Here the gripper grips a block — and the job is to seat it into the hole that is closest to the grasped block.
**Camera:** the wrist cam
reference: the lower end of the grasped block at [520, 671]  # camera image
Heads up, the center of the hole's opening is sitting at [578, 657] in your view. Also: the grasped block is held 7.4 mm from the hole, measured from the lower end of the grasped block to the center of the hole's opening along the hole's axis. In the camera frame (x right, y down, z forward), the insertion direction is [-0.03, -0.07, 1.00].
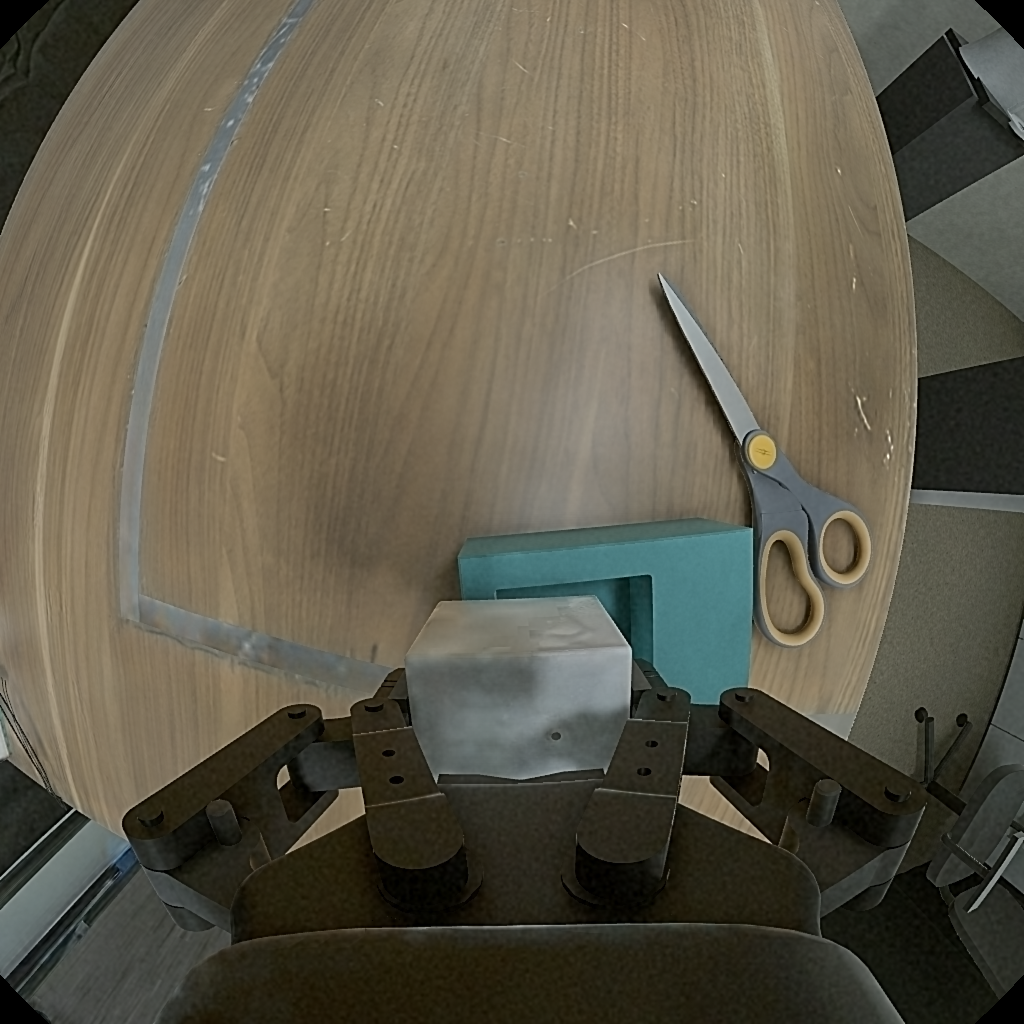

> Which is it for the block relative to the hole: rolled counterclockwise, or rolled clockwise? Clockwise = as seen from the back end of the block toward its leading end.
clockwise
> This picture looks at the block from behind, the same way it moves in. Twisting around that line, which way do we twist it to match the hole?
Counterclockwise.
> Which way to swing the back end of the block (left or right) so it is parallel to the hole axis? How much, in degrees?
right, 2°
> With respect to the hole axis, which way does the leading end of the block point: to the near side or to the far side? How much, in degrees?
far side, 1°
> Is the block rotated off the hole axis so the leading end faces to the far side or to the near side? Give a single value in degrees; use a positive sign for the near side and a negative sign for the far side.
-1
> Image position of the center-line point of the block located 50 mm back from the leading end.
[521, 745]
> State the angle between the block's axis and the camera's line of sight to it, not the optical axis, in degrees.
23°
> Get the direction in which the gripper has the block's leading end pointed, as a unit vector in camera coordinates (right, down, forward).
[0.01, -0.07, 1.00]
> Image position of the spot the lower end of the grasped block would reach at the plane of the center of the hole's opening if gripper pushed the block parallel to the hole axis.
[519, 663]
